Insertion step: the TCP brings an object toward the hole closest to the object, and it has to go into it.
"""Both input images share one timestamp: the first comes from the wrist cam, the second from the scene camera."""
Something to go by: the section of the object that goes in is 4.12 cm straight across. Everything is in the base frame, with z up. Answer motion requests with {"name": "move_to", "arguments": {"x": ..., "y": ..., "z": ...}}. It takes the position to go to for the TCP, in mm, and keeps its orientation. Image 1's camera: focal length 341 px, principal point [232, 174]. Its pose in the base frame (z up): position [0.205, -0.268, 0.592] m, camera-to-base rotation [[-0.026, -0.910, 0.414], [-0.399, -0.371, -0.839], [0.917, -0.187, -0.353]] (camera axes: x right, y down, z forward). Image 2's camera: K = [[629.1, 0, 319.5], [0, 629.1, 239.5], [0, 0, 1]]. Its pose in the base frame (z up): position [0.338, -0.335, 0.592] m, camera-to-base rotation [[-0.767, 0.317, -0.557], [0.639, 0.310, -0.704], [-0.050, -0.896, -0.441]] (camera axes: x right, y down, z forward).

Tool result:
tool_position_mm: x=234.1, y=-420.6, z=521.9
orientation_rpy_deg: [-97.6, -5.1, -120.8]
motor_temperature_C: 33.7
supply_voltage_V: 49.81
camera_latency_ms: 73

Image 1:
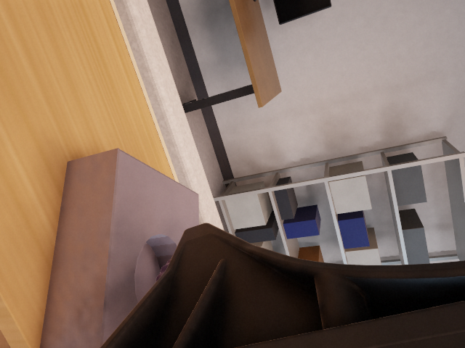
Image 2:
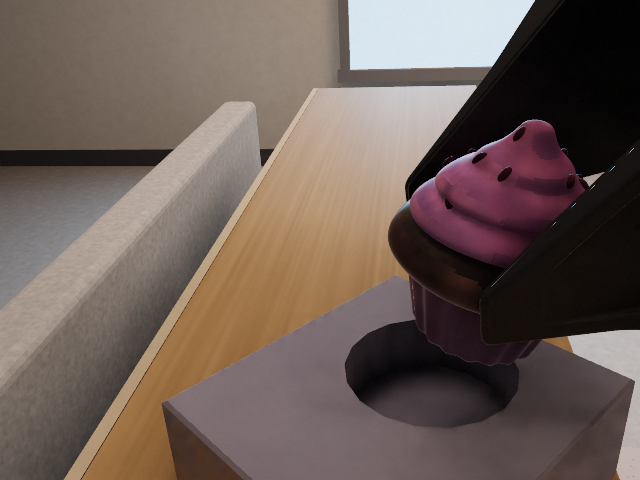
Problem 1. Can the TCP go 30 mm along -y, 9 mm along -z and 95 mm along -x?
{"name": "move_to", "arguments": {"x": 139.1, "y": -450.6, "z": 512.9}}
